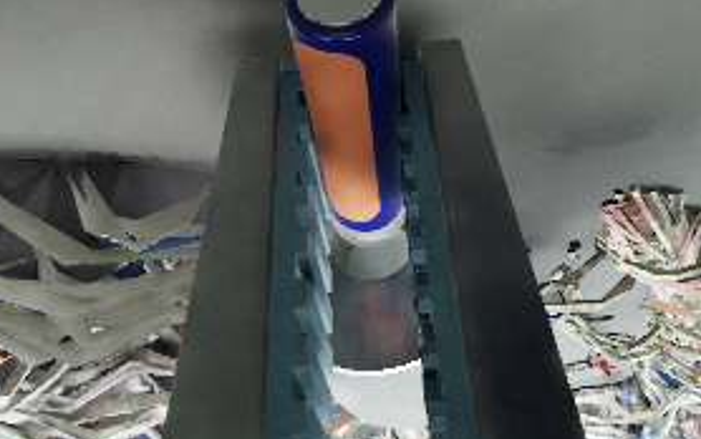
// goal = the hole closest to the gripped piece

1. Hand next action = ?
Swing the gripped piece's back end 5 degrees left, pivoting on its leading end. Move the gripped piece 1.6 mm toward the camera. Then push it straight in.

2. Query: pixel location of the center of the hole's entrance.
(371, 226)

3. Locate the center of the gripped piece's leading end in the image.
(369, 214)

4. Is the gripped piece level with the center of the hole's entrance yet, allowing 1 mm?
Yes

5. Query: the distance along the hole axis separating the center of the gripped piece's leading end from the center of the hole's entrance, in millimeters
0.5

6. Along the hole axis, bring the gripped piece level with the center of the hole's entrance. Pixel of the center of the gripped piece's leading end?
(369, 215)
